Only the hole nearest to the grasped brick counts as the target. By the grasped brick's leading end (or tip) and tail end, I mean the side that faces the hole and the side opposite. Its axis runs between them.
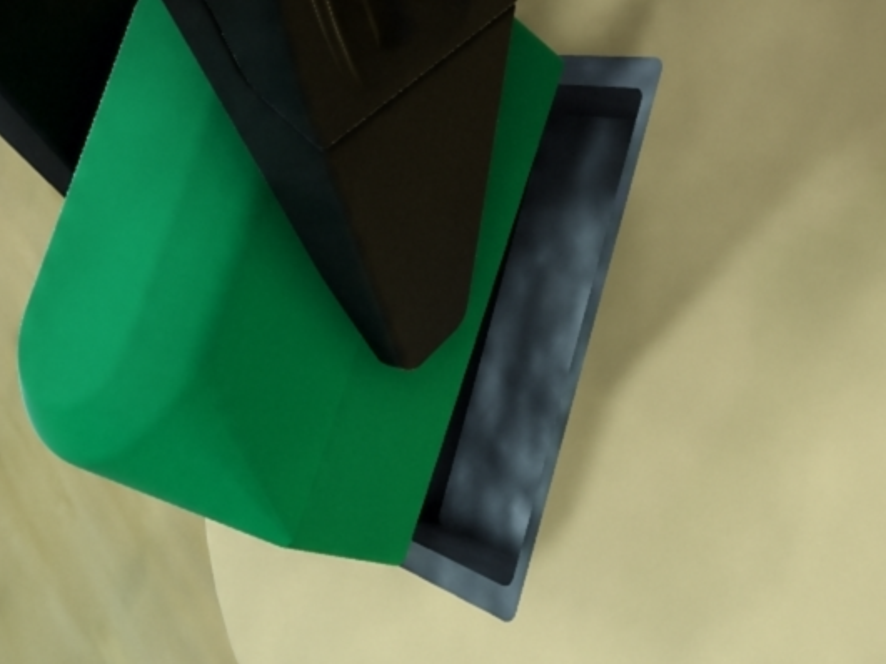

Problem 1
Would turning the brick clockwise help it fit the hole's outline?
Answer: Yes.
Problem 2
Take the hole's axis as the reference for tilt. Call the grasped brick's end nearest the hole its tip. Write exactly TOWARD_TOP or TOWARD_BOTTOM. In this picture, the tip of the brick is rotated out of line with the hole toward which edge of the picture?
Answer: TOWARD_BOTTOM
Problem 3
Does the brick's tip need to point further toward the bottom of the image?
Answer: No
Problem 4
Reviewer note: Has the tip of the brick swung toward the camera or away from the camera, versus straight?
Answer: The tip has swung 9.7° away from the camera.
